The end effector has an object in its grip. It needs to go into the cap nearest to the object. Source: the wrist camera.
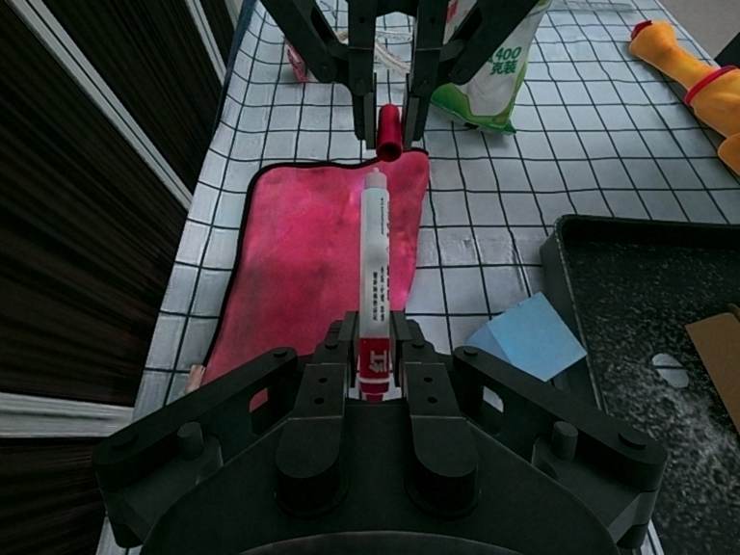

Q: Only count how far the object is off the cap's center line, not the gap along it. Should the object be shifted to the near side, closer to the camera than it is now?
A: No
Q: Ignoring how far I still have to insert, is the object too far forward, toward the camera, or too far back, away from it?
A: It's too far forward.
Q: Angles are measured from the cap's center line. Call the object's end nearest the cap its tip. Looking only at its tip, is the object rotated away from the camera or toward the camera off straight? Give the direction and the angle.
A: Toward the camera, 16°
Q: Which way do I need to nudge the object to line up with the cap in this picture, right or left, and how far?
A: Right, 7.9 mm
